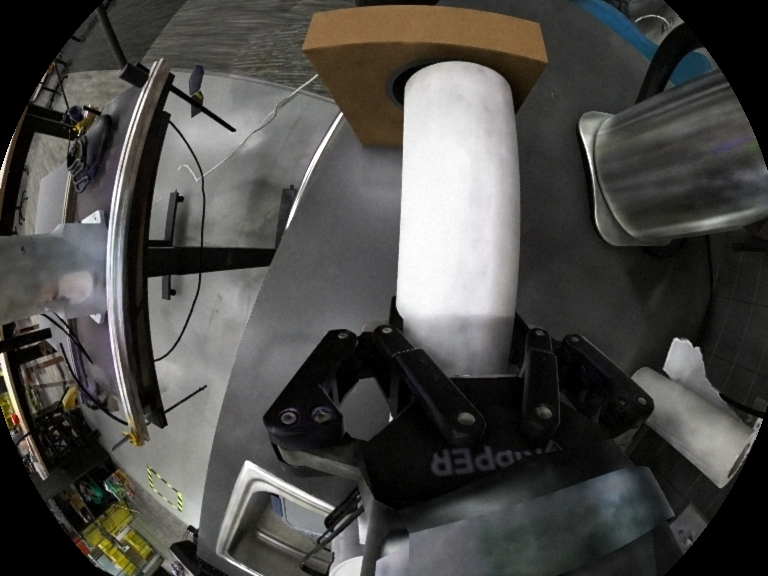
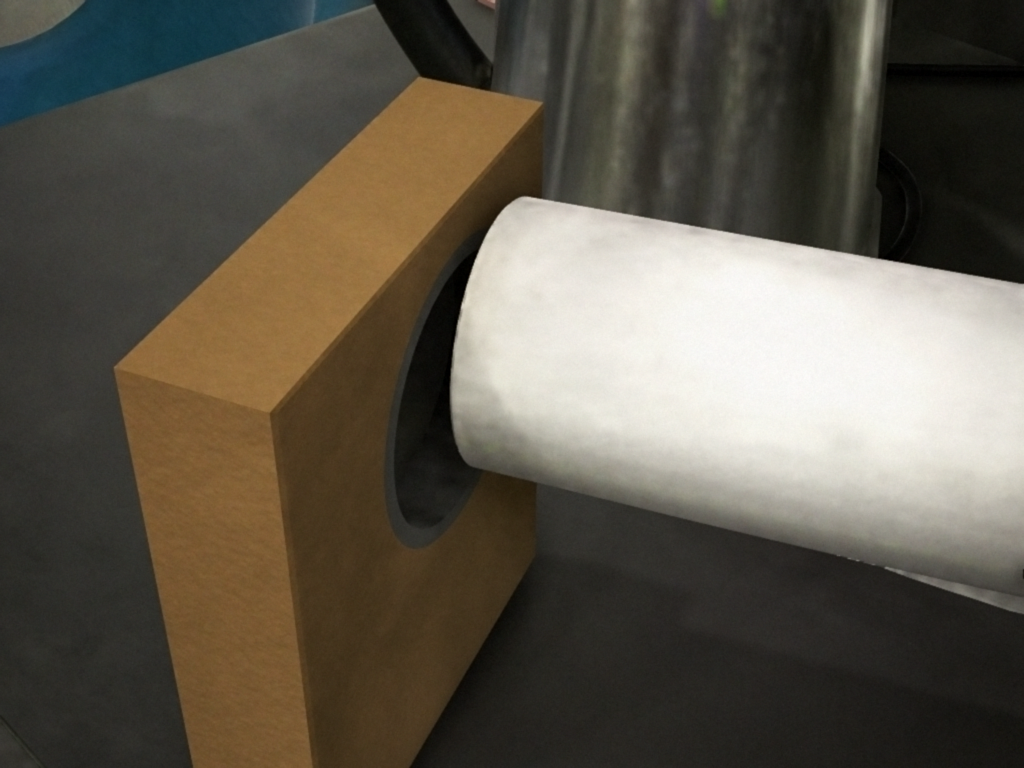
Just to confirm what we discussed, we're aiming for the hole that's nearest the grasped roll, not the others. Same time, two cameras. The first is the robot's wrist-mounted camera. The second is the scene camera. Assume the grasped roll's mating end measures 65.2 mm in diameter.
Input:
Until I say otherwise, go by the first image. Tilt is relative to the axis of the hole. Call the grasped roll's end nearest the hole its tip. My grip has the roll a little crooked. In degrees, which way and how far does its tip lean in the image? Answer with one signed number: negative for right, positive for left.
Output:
3°
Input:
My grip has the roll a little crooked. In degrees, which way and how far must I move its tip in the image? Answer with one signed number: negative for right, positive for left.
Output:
-3°
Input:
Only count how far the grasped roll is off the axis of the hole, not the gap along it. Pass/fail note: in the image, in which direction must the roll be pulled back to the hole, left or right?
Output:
Left
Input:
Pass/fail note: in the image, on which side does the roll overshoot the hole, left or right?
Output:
Right
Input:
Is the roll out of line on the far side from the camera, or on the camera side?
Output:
On the camera side, 14 mm.
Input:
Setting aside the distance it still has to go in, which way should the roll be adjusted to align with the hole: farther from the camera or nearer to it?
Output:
Farther
